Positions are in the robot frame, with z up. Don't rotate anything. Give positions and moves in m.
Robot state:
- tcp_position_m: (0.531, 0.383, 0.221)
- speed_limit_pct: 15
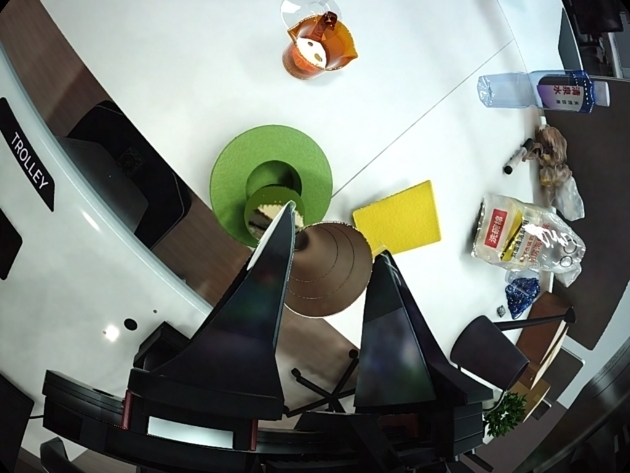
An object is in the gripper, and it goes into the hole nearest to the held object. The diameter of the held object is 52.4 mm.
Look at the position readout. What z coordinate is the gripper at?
0.221
